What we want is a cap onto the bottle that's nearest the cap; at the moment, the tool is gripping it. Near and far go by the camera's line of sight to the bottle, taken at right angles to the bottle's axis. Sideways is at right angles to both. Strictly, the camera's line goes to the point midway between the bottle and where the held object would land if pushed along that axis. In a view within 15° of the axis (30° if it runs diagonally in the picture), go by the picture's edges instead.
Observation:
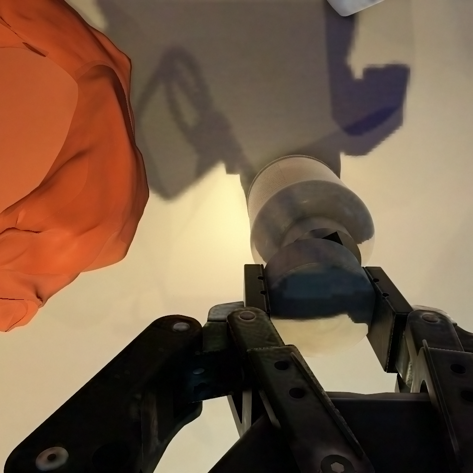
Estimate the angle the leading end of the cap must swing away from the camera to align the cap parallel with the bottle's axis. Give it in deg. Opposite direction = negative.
5
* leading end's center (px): (311, 283)
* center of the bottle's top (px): (322, 264)
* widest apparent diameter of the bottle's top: 78 px
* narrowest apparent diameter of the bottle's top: 70 px
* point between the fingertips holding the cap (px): (309, 288)
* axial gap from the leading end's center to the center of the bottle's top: 13 mm
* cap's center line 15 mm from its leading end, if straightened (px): (318, 302)
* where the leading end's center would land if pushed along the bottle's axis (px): (306, 269)
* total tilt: 6 deg
